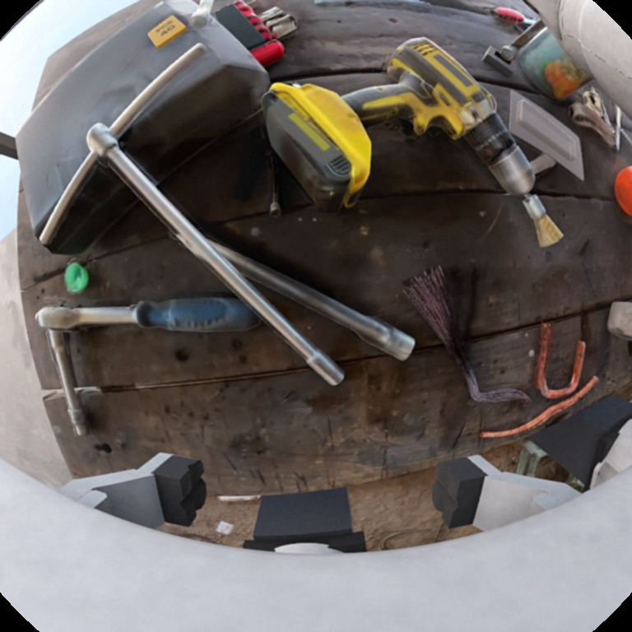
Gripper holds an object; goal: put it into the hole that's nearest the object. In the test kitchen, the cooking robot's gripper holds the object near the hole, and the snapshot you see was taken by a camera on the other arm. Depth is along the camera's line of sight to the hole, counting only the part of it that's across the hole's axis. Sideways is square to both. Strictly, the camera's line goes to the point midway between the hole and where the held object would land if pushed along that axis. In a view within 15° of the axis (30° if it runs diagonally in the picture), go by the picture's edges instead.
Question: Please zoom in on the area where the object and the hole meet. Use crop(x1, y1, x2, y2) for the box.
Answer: crop(450, 20, 550, 120)
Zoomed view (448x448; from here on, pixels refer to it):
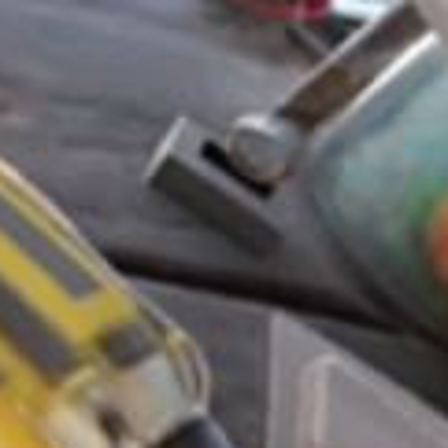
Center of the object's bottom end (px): (243,166)
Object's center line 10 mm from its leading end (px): (260,151)
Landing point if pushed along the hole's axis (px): (238,172)

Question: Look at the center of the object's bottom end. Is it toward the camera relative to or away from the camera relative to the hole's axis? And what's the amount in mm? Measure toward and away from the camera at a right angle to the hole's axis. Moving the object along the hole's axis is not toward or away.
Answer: Unclear from this view: somewhere between 5 mm toward and 7 mm away. A closer look or another angle would help.

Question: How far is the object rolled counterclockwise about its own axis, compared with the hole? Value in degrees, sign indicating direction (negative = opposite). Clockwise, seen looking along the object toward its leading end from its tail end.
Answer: -1
